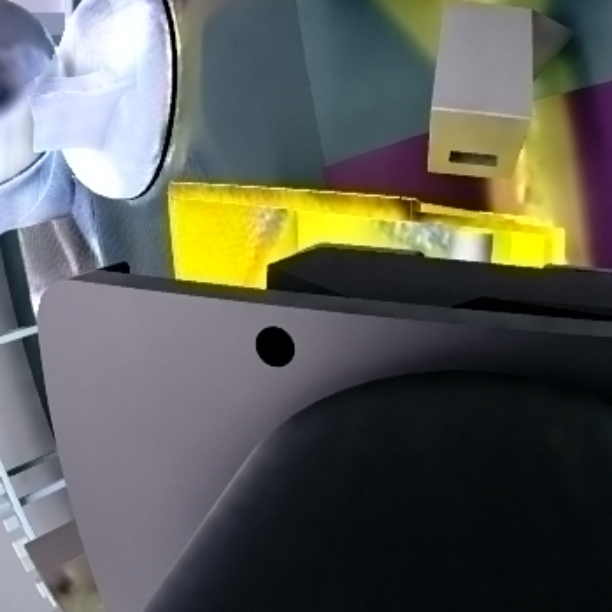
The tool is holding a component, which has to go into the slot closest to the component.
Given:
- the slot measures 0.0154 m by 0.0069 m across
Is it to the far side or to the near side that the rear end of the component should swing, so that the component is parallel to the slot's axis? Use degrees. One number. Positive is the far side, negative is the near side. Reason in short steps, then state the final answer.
If it were straight, the component would be seen about 67° from end-on
It's seen about 74° from end-on
Its rear end leans 74 - 67 = 7° to the far side, so its leading end points to the near side
Answer: -7
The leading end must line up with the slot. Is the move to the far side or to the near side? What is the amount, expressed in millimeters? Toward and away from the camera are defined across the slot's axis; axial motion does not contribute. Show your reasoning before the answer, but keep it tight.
Leading end at (471, 234), slot at (474, 158)
Gap along the axis ≈ 23.5 mm
Pushed straight in, it lands at (475, 165)
Its miss has a component of 6.6 px to the far side
Scale that way ≈ 1.64 px/mm
Offset = 6.6 / 1.64 = 4.0 mm
Answer: 4.0 mm to the near side
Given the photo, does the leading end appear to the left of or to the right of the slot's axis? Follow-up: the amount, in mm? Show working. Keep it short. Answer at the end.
Leading end at (471, 234), slot at (474, 158)
Gap along the axis ≈ 23.5 mm
Pushed straight in, it lands at (475, 165)
Its miss has a component of 1.8 px right
Scale that way ≈ 3.23 px/mm
Offset = 1.8 / 3.23 = 0.6 mm
Answer: 0.6 mm right
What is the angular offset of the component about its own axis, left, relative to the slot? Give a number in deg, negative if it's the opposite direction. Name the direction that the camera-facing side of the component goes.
5
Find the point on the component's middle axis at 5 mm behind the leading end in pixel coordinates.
(470, 250)
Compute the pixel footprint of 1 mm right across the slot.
3.3
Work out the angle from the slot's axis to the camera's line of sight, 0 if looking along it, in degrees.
59
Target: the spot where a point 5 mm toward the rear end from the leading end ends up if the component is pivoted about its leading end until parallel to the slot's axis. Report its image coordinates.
(470, 250)
